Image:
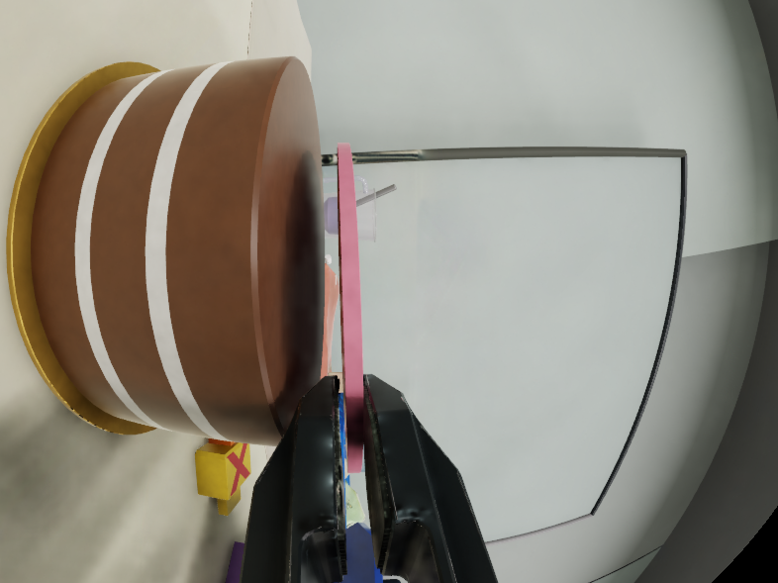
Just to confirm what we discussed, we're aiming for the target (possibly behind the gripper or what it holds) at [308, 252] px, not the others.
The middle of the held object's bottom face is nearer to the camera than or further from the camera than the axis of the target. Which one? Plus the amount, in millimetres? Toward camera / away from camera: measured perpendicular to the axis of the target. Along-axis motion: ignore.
Can't tell exactly from this view: somewhere between 3.0 mm further and 13.0 mm further. I'd look again from closer, or from another side.

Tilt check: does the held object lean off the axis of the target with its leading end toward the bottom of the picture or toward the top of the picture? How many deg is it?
Down, 1°

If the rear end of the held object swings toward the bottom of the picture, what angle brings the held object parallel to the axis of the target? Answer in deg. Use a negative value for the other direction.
+1

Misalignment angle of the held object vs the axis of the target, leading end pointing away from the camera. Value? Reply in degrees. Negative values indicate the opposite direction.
-3

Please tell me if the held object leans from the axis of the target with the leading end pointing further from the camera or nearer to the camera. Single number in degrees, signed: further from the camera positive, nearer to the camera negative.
-3

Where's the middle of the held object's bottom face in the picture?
(340, 308)

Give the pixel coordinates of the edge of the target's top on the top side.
(312, 85)

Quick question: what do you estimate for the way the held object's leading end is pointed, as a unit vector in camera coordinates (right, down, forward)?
[-1.00, 0.02, -0.05]

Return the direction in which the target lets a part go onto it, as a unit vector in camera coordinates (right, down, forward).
[-1.00, 0.01, 0.01]

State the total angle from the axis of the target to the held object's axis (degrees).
3°
